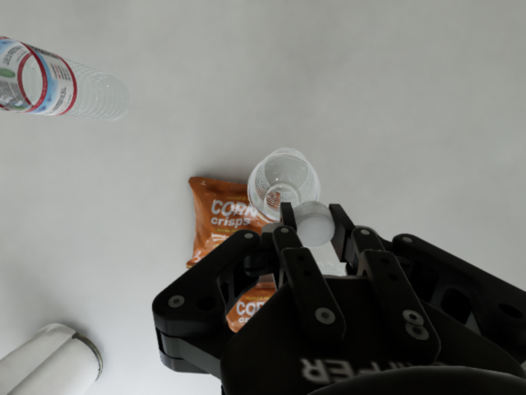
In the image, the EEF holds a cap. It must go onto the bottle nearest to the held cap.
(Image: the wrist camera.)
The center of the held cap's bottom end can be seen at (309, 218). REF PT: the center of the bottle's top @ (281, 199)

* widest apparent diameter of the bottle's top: 39 px
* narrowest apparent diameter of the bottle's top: 38 px
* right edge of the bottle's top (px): (301, 198)
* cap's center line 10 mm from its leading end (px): (312, 227)
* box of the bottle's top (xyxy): [262, 180, 301, 218]
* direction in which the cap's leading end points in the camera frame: [0.02, -0.50, 0.87]
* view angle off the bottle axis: 14.2 deg
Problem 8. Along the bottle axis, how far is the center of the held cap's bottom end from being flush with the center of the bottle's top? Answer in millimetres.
Unclear from nearly end-on: roughly 14 to 34 mm. A look from the side would settle it.
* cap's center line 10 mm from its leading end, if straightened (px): (310, 223)
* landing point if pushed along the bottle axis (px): (307, 209)
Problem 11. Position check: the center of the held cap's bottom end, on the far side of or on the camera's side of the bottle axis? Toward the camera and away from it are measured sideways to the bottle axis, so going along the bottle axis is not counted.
far side
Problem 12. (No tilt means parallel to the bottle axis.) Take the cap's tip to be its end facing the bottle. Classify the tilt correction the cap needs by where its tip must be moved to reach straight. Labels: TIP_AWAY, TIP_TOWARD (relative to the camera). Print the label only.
TIP_AWAY
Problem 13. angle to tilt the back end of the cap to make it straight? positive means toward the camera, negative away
+16.5°
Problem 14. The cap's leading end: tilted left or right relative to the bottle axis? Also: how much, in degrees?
left, 3.4 deg
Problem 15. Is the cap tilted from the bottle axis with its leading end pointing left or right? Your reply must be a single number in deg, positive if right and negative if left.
-3.4
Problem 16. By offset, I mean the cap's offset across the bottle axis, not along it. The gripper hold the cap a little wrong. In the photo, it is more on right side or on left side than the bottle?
Right side
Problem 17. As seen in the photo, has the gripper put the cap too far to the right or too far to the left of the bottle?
It has put it too far to the right.
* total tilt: 16.9 deg
